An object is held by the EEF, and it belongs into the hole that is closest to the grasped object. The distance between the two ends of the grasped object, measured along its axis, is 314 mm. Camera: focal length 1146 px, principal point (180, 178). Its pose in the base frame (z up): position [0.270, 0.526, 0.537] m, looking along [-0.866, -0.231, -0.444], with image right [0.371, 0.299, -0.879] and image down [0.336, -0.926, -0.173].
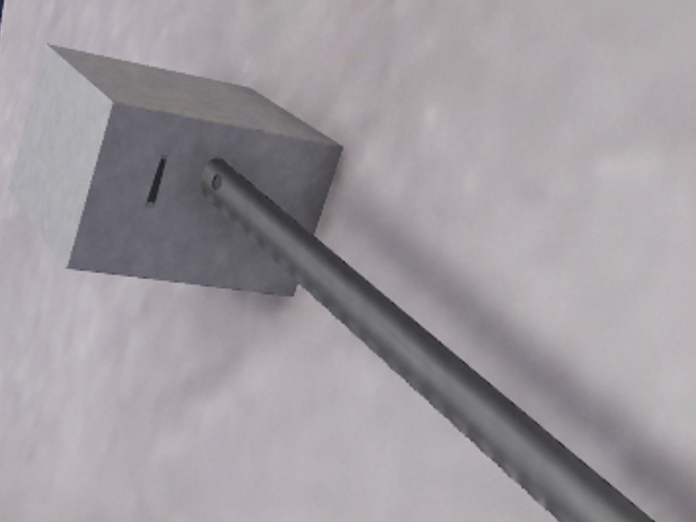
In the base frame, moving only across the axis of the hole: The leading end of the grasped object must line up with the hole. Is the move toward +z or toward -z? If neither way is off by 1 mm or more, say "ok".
+z
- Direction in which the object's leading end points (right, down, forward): [-0.46, -0.42, 0.79]
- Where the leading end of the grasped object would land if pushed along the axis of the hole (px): (183, 152)
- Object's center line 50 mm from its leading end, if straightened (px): (301, 252)
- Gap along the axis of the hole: 13.8 mm
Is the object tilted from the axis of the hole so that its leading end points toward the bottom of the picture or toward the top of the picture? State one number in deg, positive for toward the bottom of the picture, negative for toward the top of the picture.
-6.1
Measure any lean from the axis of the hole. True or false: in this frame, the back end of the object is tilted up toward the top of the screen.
False
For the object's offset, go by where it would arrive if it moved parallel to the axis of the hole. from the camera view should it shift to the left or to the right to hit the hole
to the left
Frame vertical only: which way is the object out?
Toward the top
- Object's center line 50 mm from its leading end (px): (320, 271)
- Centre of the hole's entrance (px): (157, 181)
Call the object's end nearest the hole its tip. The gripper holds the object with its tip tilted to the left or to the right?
The tip is tilted to the left.
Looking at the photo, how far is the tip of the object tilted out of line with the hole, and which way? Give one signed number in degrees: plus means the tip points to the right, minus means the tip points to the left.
-5.4°
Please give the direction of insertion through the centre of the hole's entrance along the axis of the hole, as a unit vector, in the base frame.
[-1.00, 0.00, 0.00]
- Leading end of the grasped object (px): (204, 170)
